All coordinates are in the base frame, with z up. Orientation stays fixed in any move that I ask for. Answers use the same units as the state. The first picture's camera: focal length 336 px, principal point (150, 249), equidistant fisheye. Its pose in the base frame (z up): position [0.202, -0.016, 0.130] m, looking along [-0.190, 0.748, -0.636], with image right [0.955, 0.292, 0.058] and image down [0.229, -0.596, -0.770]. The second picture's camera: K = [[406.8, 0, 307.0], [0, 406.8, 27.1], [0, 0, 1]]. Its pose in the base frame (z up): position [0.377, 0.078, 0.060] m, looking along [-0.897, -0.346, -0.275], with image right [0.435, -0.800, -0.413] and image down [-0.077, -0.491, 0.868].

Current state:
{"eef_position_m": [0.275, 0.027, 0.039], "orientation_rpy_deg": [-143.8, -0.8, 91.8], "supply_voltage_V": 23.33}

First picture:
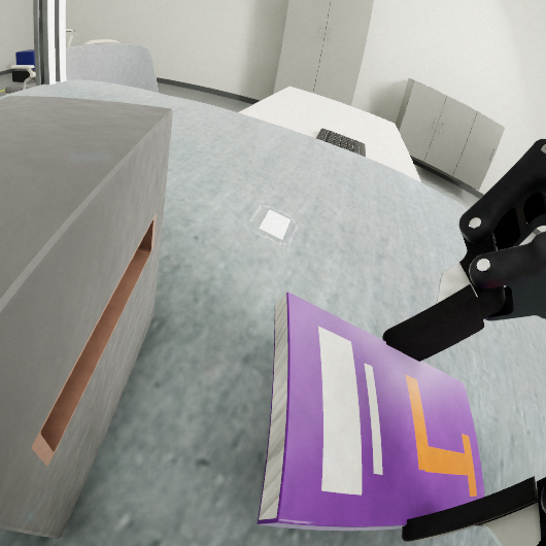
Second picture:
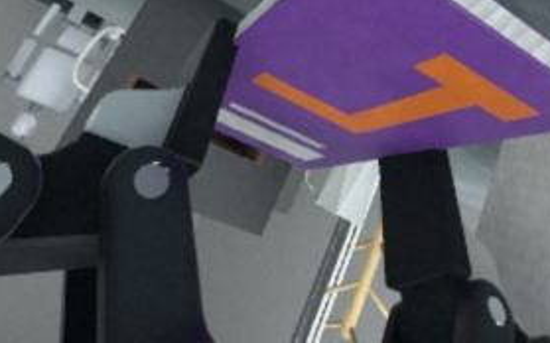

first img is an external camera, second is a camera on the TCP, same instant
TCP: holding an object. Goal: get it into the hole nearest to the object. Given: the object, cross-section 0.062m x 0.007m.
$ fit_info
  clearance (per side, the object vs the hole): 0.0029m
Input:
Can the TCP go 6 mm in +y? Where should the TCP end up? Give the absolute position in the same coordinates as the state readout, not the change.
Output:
[0.275, 0.033, 0.039]
